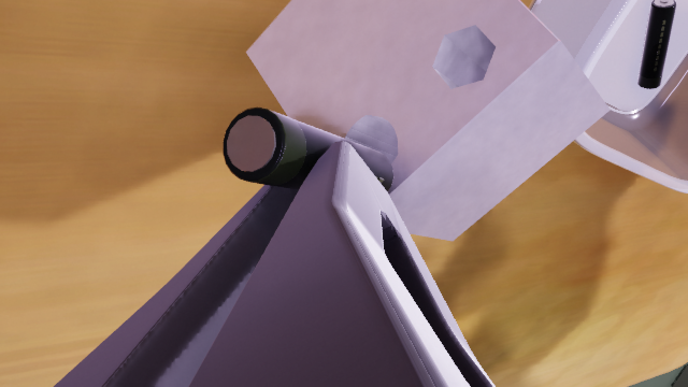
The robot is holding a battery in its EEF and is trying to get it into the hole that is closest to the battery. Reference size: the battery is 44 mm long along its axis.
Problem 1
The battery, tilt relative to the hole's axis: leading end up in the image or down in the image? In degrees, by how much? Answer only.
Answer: 0°
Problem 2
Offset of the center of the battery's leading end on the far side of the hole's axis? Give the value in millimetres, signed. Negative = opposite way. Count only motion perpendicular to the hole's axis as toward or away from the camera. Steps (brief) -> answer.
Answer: Leading end at x=372, y=176, hole at x=369, y=146
Gap along the axis ≈ 1.6 mm
Pushed straight in, it lands at x=376, y=177
Its miss has a component of 16.7 px towards the camera
Scale that way ≈ 4.2 px/mm
Offset = 16.7 / 4.2 = 4.0 mm
So: -4.0
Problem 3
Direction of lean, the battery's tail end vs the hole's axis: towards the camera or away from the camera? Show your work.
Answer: If it were straight, the battery would be seen about 31° from end-on
It's seen about 23° from end-on
Its tail end leans 31 - 23 = 8° towards the camera, so its leading end points away from the camera
So: Towards
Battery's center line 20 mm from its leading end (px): x=328, y=164
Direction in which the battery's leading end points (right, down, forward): [0.42, 0.08, 0.90]
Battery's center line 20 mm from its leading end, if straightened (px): x=315, y=158
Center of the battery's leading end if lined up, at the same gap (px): x=366, y=145
